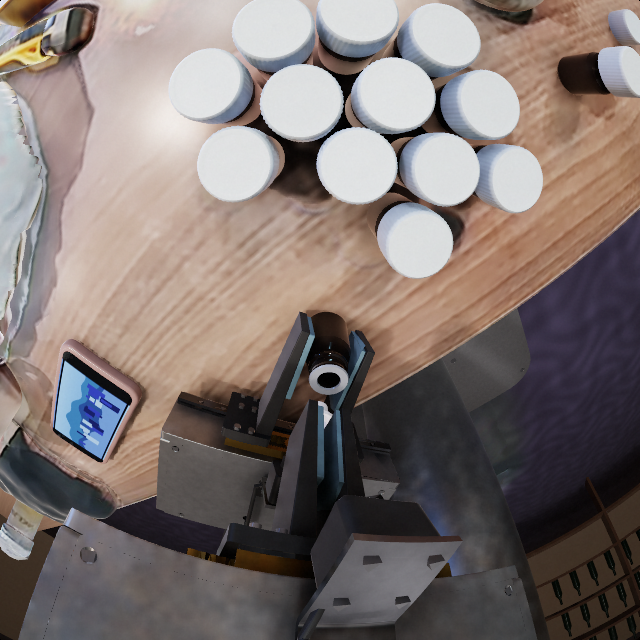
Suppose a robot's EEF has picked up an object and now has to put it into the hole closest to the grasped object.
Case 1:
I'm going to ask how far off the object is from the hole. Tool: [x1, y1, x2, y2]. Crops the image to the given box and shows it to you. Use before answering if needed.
[280, 360, 380, 460]
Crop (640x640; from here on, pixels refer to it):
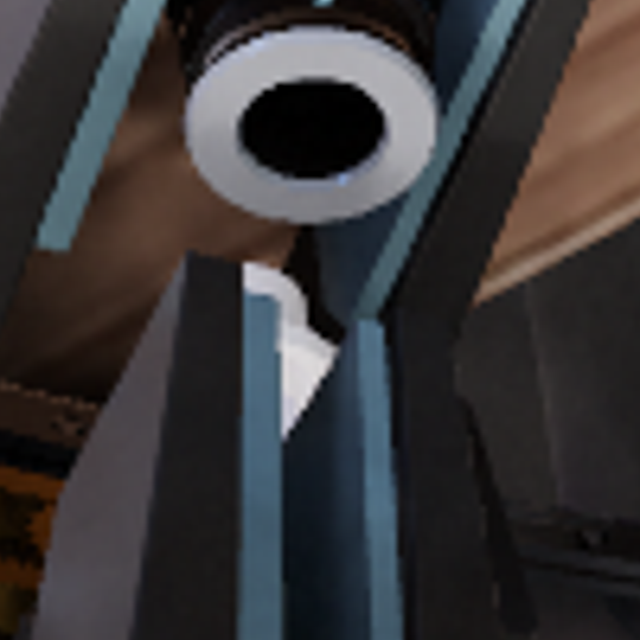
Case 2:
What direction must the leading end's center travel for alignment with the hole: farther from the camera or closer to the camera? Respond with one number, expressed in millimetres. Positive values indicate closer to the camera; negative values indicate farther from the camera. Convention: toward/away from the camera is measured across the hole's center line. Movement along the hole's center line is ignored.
+16.3
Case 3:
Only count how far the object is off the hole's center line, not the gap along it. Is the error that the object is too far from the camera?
Yes
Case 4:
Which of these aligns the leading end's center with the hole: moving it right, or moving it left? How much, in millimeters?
Right, 5.8 mm
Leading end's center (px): (242, 310)
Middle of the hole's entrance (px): (312, 135)
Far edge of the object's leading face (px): (244, 356)
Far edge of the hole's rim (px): (313, 188)
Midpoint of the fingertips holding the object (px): (243, 424)
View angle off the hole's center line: 43 degrees
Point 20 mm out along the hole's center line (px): (323, 335)
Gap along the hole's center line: 2.6 mm
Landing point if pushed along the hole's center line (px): (241, 286)
